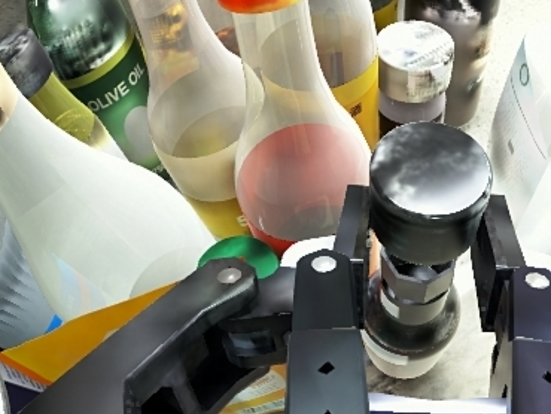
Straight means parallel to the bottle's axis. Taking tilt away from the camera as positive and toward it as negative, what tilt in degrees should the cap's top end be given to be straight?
-3.2°
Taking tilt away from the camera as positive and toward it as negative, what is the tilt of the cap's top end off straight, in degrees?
+3.2°
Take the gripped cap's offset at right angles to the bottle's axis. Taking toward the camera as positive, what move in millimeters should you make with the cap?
-1 mm
